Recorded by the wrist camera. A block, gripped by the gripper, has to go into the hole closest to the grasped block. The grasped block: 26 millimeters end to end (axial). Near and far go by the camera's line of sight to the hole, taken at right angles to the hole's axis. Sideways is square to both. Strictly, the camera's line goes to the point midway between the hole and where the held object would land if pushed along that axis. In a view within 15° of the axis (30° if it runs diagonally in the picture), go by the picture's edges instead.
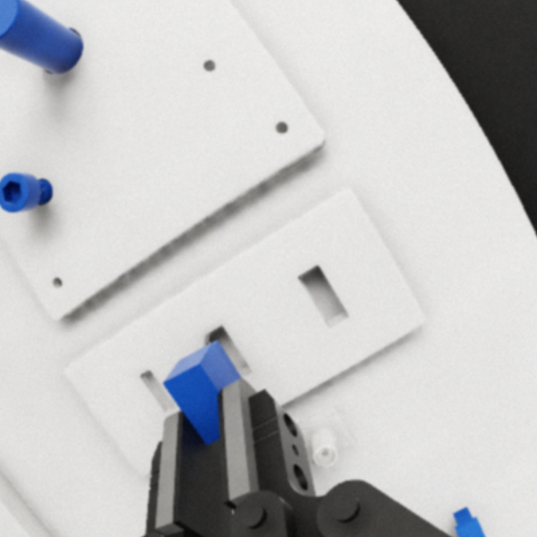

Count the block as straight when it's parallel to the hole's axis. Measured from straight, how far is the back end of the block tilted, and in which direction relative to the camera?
4°, away from the camera
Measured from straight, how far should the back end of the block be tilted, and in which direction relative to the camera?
4°, toward the camera
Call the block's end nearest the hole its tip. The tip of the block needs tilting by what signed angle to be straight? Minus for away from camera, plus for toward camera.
-4°
